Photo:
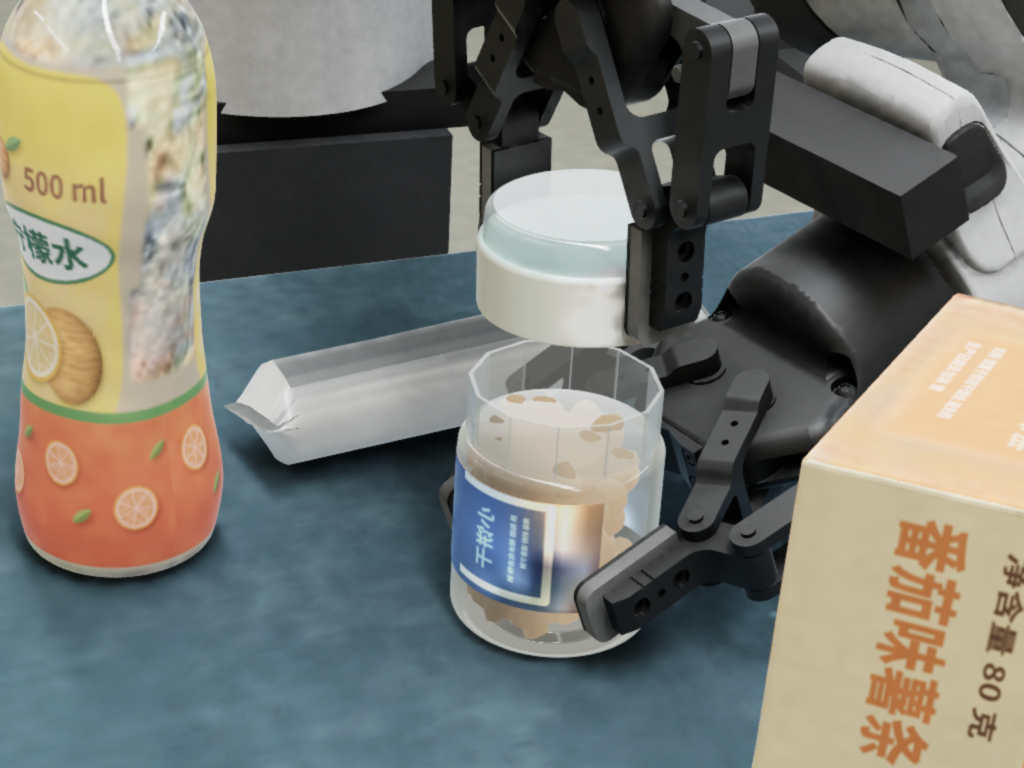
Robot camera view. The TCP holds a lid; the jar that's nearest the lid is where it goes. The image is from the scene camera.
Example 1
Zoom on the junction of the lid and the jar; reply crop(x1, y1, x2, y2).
crop(410, 100, 770, 460)
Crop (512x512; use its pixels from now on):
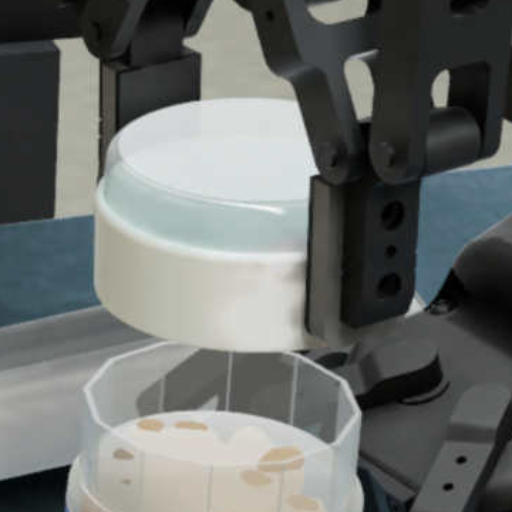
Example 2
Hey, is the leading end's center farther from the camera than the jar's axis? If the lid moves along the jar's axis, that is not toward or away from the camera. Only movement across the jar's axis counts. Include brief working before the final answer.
Leading end at (250, 286), jar at (221, 399)
Gap along the axis ≈ 25.9 mm
Pushed straight on, it lands at (243, 392)
Its miss has a component of 8.3 px farther from the camera
Scale that way ≈ 2.05 px/mm
Offset = 8.3 / 2.05 = 4.0 mm
=> Yes
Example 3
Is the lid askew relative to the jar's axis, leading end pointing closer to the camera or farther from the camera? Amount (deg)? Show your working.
If it were straight, the lid would be seen about 65° from end-on
It's seen about 66° from end-on
Its back end leans 66 - 65 = 1° farther from the camera, so its leading end points closer to the camera
=> 1° closer
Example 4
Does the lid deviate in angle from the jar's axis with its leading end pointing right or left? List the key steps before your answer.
Leading end at (250, 286)
30 mm back along its center line: (254, 158)
If it were straight, that would be at (258, 159)
The difference has a component of 4.0 px left
At about 4.69 px/mm, that's 4.0 / 4.69 = 0.9 mm
Its back end leans asin(0.9 / 30) = 2° that way, so its leading end points right
=> Right
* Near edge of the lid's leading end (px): (246, 353)
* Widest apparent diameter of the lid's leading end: 312 px
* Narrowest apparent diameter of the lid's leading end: 130 px
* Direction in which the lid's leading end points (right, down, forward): [-0.02, 0.90, 0.44]
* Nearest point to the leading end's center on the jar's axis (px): (227, 292)
